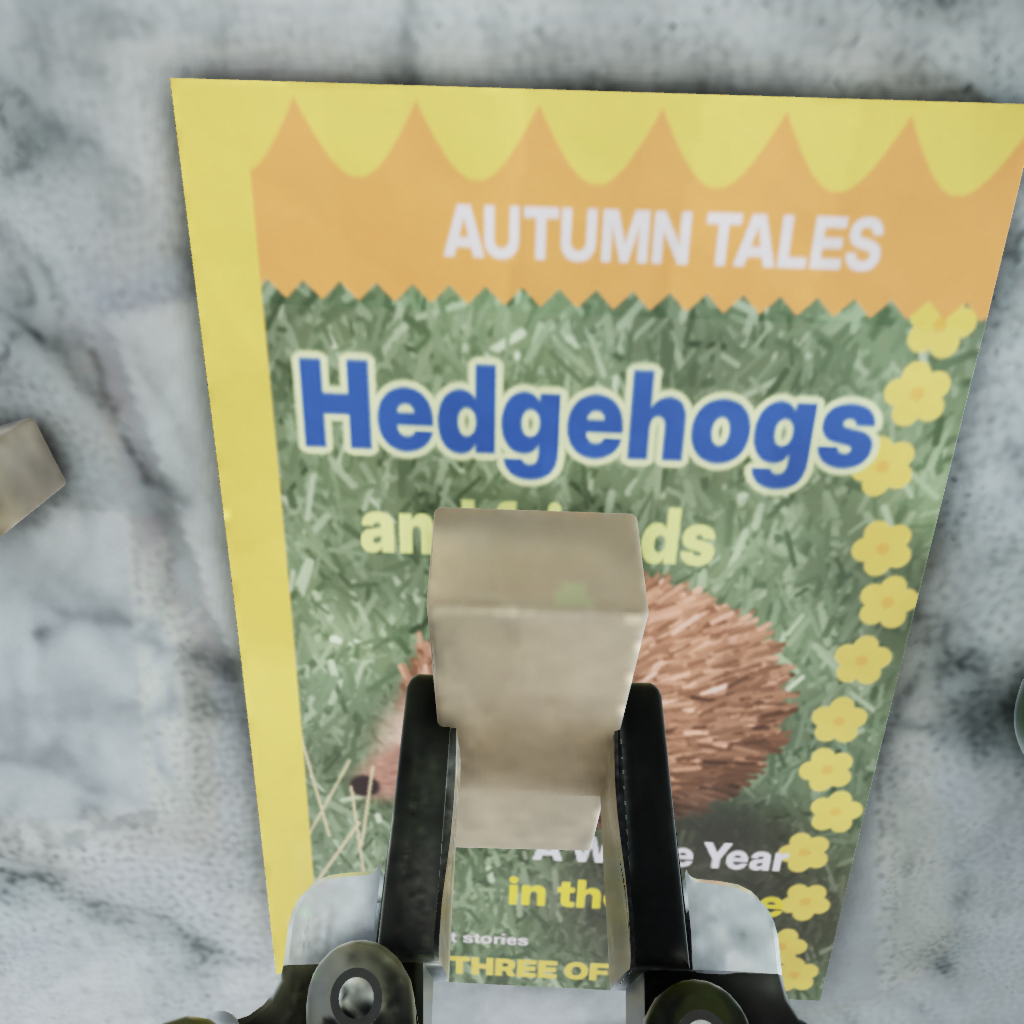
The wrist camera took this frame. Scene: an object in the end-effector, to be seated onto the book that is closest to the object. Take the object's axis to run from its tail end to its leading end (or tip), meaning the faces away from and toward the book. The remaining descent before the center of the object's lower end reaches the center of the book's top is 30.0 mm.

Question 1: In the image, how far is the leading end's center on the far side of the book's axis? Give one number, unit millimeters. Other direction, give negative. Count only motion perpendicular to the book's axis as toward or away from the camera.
-14.0
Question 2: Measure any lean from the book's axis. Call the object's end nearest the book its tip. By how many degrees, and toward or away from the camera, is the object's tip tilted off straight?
26 degrees, toward the camera.
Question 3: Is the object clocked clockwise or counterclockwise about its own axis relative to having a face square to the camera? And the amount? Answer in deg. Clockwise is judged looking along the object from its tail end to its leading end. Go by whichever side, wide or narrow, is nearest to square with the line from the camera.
clockwise, 2 deg
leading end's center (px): (526, 664)
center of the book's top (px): (563, 640)
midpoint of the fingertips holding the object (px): (530, 702)
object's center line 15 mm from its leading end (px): (526, 754)
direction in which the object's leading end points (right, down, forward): [0.01, -0.75, 0.66]
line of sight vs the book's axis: 32 deg
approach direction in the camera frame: [0.03, -0.39, 0.92]
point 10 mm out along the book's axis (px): (564, 668)
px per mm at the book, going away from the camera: 4.4
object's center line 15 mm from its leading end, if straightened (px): (524, 723)
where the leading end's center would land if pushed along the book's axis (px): (529, 575)
